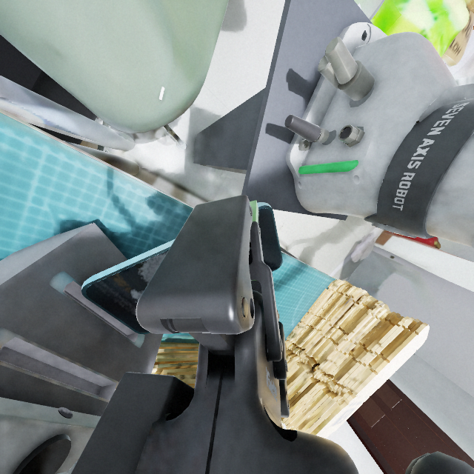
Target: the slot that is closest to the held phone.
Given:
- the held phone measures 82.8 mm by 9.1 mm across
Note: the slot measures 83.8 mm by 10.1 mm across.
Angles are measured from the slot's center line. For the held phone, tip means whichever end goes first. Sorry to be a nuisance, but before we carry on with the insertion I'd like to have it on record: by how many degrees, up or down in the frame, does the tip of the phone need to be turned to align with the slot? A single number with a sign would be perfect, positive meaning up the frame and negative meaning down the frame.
+11°
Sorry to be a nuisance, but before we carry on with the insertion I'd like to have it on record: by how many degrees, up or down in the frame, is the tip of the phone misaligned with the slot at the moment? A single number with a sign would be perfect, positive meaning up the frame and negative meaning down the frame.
-11°
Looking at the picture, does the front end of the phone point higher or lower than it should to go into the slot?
lower
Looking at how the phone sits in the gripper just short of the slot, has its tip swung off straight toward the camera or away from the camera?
Its tip has swung 9° toward the camera.
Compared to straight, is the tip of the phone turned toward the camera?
Yes
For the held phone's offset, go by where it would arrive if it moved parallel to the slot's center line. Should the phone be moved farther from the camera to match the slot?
No
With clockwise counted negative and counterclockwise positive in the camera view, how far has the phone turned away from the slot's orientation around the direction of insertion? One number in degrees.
+2°
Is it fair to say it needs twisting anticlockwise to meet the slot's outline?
No
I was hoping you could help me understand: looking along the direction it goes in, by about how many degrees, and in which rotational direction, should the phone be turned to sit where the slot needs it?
2° clockwise
